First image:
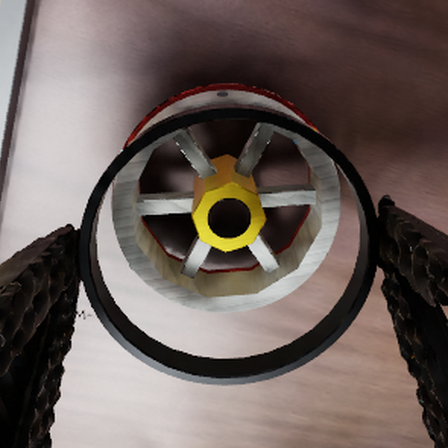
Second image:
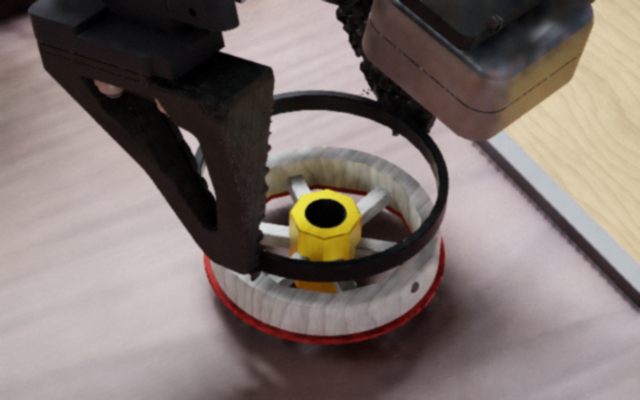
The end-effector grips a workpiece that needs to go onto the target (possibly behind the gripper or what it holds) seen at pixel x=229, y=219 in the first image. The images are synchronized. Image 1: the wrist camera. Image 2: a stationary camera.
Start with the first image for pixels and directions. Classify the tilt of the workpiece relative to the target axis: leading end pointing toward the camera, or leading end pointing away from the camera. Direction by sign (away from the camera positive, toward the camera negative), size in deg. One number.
0.6
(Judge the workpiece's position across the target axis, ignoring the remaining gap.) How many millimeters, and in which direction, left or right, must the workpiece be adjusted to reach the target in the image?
0.7 mm, right
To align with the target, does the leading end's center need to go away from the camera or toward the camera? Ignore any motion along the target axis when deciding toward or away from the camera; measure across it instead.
Toward
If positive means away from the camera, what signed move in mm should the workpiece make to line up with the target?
-2.6 mm
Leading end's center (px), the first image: (229, 242)
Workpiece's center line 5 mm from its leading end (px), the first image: (231, 253)
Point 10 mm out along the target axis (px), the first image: (232, 239)
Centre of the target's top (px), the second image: (324, 213)
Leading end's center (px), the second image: (319, 190)
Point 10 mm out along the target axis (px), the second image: (325, 187)
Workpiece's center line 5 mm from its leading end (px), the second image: (320, 177)
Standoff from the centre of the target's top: 6.9 mm
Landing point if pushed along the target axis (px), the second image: (319, 207)
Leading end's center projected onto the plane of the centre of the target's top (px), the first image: (228, 228)
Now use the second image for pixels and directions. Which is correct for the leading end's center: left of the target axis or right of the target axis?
Left
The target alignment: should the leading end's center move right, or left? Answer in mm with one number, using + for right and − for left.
1.7
